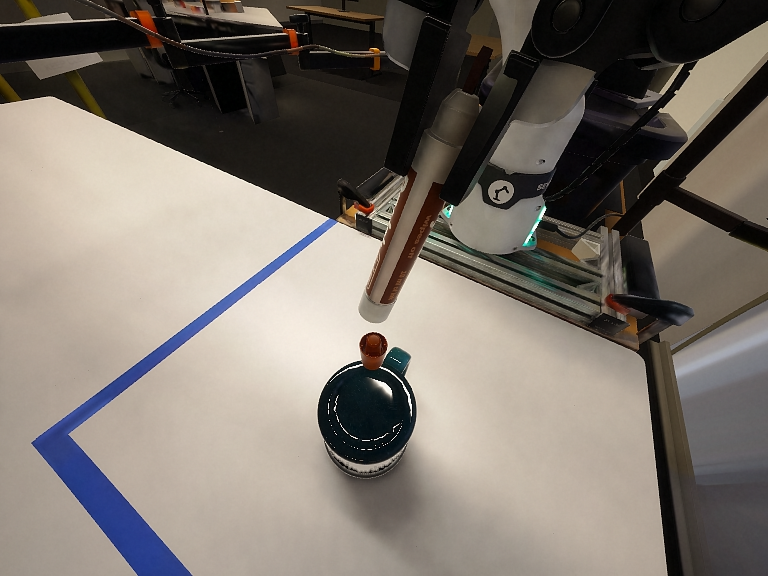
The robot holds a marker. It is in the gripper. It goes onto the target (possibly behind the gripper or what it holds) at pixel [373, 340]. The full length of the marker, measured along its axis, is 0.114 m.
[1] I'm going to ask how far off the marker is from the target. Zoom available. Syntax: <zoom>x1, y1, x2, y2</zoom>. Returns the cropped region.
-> <zoom>310, 260, 420, 370</zoom>
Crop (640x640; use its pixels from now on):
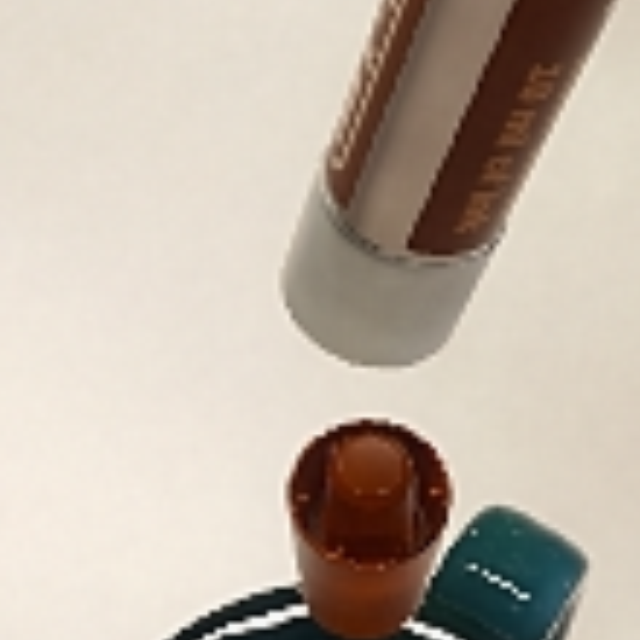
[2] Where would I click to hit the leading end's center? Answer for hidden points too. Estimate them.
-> (369, 293)
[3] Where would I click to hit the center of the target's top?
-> (371, 466)
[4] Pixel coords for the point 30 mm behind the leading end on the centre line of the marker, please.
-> (462, 80)
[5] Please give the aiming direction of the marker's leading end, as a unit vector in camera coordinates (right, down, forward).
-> [-0.29, 0.65, 0.70]
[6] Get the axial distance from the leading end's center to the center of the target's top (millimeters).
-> 22.0 mm
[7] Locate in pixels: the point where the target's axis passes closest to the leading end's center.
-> (381, 352)
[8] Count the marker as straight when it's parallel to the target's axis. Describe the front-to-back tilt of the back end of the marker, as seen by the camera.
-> Leaning away from the camera
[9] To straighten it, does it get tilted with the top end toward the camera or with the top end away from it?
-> Top toward
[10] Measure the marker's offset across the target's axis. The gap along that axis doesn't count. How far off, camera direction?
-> 6.6 mm too far from the camera.
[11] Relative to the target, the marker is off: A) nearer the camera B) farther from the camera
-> B
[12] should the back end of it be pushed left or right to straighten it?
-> left
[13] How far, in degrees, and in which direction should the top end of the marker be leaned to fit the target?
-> 12° to the left
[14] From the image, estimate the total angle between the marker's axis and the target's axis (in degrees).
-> 13°
